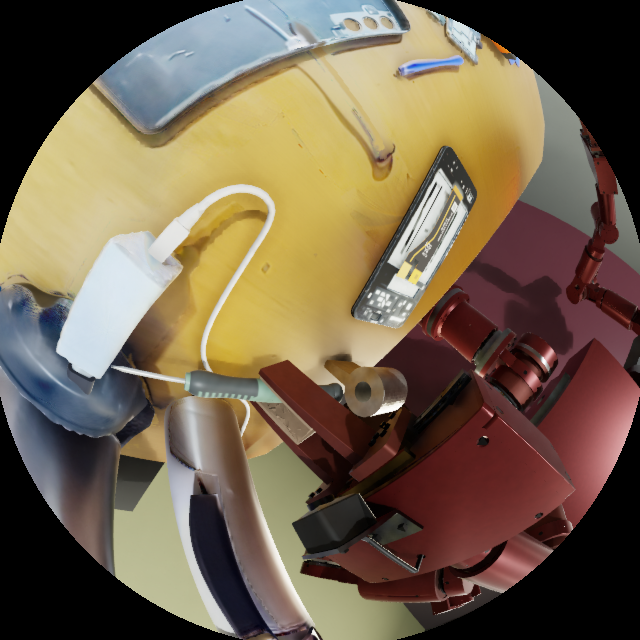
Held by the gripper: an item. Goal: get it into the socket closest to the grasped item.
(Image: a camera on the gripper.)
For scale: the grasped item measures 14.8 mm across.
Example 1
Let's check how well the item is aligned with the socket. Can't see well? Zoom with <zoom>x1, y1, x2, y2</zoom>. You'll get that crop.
<zoom>310, 340, 410, 440</zoom>
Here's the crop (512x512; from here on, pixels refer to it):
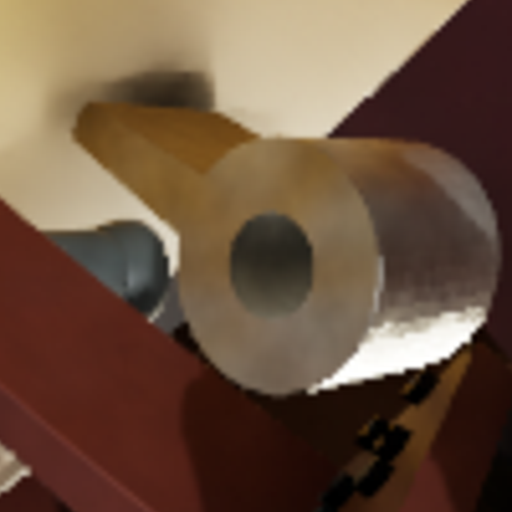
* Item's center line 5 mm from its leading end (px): [114, 274]
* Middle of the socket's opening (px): [270, 266]
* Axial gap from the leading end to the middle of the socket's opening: 26.6 mm
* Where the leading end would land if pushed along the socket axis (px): [269, 266]
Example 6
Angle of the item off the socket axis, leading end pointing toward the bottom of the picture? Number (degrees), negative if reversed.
3
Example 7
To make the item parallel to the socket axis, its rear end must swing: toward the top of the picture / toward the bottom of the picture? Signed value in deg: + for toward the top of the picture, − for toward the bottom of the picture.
-3
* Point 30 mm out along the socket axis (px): [125, 275]
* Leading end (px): [142, 274]
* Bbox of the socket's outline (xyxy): [229, 212, 313, 320]
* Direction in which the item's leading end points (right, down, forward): [0.78, 0.22, 0.58]
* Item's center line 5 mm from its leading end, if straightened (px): [115, 275]
